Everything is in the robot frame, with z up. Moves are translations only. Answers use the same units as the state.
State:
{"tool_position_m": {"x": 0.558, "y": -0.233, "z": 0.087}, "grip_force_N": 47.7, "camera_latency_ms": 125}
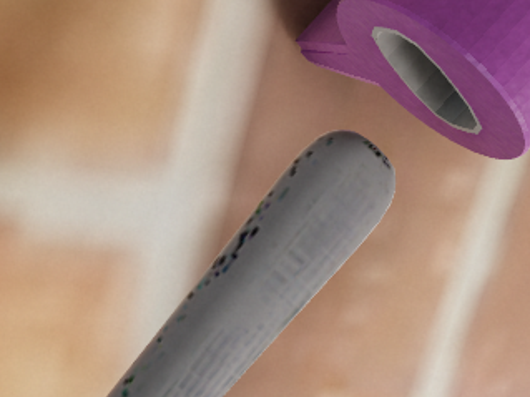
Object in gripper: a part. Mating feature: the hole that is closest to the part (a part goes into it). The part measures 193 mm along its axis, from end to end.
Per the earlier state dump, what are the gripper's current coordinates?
{"x": 0.558, "y": -0.233, "z": 0.087}
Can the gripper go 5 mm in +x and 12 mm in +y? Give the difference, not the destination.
{"x": 0.005, "y": 0.012, "z": 0.000}
